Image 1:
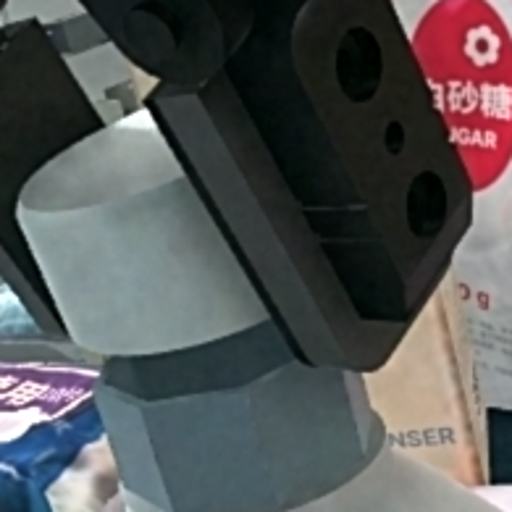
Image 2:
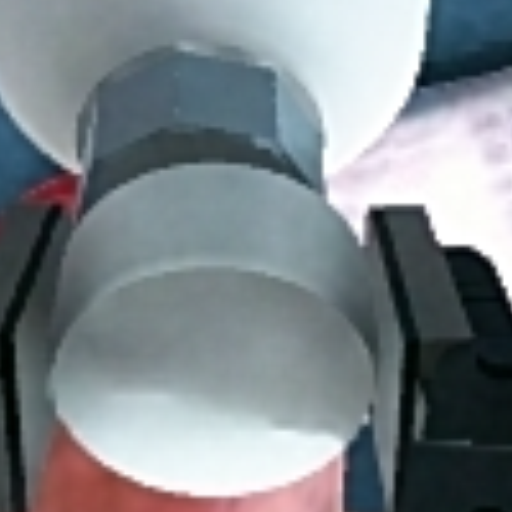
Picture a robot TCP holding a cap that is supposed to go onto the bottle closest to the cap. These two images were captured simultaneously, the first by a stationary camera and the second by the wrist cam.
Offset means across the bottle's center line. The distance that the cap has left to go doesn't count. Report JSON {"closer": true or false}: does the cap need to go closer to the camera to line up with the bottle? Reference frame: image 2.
{"closer": true}
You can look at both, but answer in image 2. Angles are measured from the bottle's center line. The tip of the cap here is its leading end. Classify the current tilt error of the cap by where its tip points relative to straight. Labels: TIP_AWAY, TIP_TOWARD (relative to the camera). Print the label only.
TIP_AWAY
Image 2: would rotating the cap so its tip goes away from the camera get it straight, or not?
no
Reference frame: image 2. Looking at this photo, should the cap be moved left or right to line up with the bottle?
It should be moved left.
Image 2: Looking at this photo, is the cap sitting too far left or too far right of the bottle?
It's sitting too far right.
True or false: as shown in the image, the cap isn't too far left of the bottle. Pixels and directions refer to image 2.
True
